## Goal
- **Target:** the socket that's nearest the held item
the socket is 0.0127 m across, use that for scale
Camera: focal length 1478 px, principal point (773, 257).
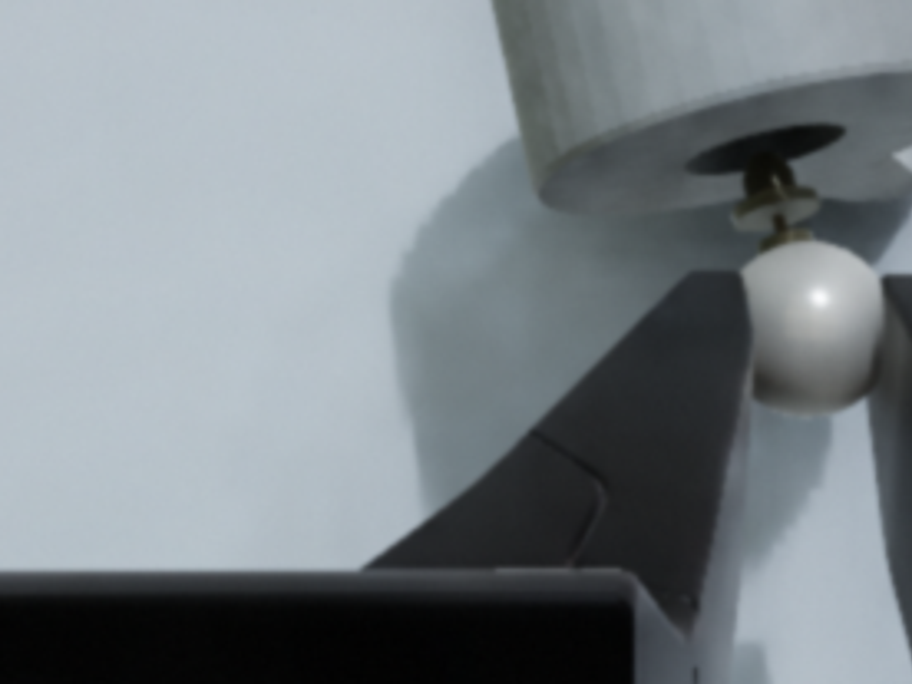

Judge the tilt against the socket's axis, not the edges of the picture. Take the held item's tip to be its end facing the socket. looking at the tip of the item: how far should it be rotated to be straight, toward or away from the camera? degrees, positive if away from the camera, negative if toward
-7°
